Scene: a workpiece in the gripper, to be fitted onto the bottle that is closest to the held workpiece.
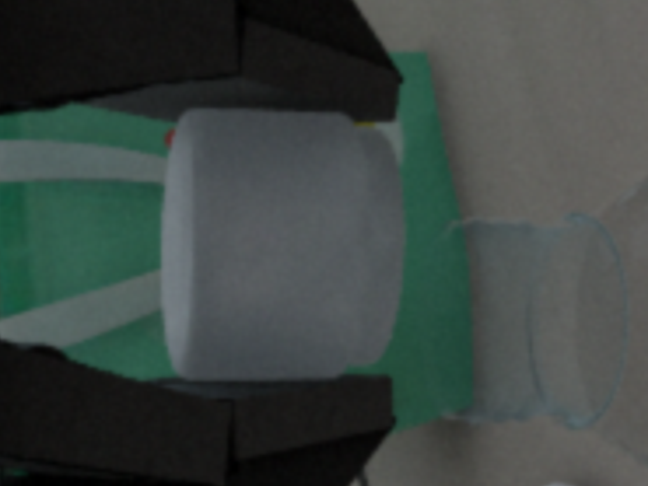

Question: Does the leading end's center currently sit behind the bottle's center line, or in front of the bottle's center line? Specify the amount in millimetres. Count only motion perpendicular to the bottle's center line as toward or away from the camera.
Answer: 1.9 mm in front

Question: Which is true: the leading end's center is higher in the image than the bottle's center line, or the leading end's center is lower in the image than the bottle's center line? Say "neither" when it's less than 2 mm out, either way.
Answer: higher

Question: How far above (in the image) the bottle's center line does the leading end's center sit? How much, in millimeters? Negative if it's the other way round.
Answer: 9.2
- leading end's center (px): (370, 245)
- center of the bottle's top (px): (462, 320)
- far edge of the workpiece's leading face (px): (340, 248)
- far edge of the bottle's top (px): (427, 317)
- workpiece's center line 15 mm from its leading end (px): (252, 244)
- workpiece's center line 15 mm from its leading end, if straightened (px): (253, 243)
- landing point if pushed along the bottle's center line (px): (469, 248)
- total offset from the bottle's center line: 9.4 mm
